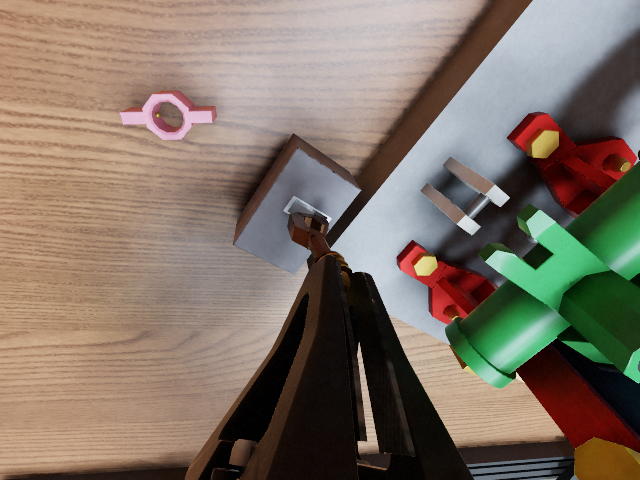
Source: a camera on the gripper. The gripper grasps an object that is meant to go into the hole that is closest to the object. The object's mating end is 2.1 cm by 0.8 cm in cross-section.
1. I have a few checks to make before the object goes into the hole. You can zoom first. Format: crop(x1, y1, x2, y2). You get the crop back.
crop(260, 140, 400, 280)
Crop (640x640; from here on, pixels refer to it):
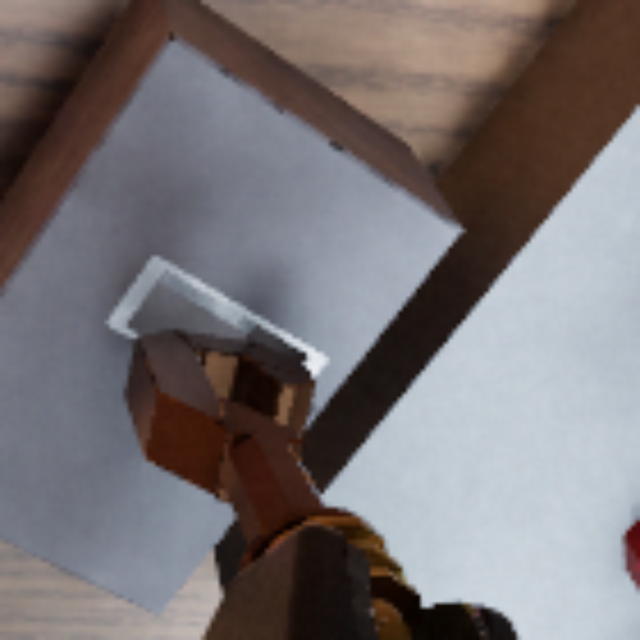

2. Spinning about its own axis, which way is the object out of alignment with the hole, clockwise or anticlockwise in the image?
It's out anticlockwise.

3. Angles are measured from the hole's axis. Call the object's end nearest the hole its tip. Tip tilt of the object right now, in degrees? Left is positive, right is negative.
+5°

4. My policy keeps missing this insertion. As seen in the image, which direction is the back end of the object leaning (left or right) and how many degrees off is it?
Right, 5 degrees

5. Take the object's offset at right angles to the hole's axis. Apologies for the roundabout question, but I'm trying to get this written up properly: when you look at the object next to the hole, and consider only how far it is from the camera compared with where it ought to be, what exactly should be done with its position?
Move it closer to the camera

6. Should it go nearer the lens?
Yes

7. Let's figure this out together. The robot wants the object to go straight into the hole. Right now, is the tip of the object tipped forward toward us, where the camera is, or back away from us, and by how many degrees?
Back away from us, 6 degrees.

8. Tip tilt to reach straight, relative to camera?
6° toward the camera.

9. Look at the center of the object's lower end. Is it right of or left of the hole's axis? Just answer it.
Left

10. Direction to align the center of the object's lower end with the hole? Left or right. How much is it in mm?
2.0 mm right
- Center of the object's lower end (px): (207, 365)
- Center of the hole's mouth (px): (219, 341)
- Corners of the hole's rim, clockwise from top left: (165, 268), (311, 355), (269, 409), (124, 326)
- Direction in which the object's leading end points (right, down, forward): [-0.21, -0.39, 0.90]
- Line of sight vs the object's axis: 22°
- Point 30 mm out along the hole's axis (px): (248, 464)
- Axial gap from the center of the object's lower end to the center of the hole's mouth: 1.4 mm
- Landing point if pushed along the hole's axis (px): (206, 360)
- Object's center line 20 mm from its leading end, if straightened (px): (225, 445)
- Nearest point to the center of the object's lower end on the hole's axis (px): (220, 346)
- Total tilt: 8°
